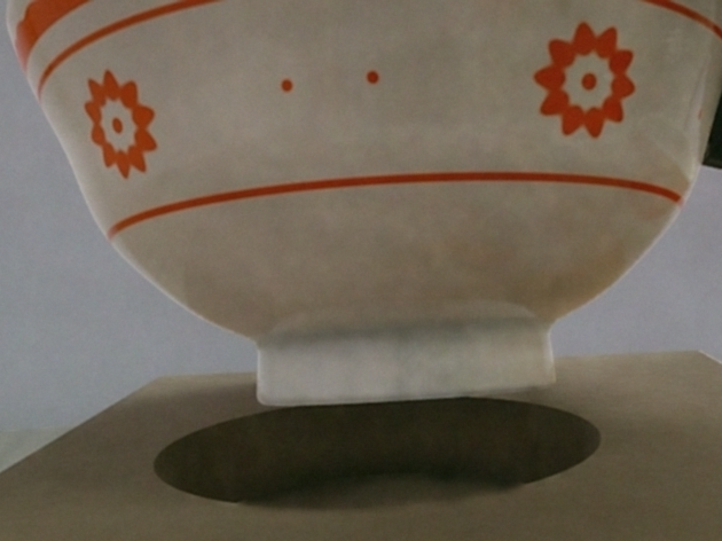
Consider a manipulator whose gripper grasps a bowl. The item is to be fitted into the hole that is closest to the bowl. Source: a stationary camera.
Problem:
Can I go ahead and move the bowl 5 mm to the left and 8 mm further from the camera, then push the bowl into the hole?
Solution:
Not yet. That move goes the wrong way. Swing the bowl's rear end 10° nearer to the camera, pivoting on its leading end. Move the bowl 5 mm to the left and 8 mm nearer to the camera. Then guide it straight in.
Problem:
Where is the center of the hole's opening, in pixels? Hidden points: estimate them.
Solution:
[378, 439]
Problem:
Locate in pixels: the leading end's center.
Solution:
[407, 395]
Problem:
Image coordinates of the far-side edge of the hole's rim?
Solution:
[379, 397]
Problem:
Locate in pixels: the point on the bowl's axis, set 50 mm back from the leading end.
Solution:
[388, 96]
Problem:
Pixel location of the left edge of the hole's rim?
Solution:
[159, 452]
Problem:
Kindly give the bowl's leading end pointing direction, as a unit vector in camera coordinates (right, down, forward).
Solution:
[0.06, 1.00, 0.08]
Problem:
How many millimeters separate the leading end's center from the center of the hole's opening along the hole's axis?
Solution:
5 mm
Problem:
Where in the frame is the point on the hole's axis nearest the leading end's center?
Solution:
[376, 406]
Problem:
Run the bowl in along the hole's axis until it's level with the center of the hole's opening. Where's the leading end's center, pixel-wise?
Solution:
[409, 426]
